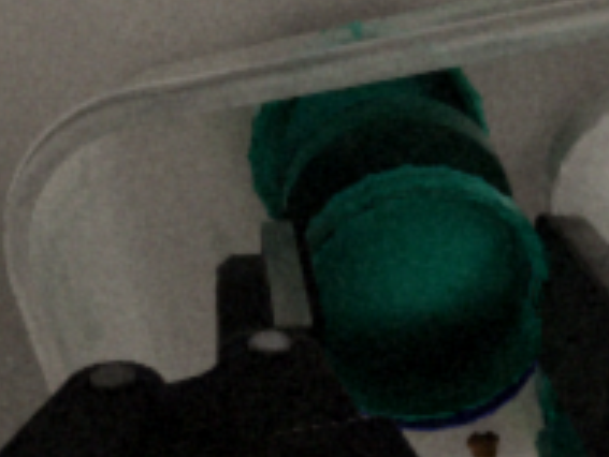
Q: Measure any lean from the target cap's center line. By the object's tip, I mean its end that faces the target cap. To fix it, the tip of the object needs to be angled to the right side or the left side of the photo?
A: It needs to be angled to the right side.
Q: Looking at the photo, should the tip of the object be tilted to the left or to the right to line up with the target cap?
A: To the right.
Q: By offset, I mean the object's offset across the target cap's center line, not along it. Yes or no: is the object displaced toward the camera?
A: No
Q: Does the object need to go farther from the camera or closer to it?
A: Closer to the camera, by 7 mm.
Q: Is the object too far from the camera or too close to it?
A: Too far from the camera, by 7 mm.
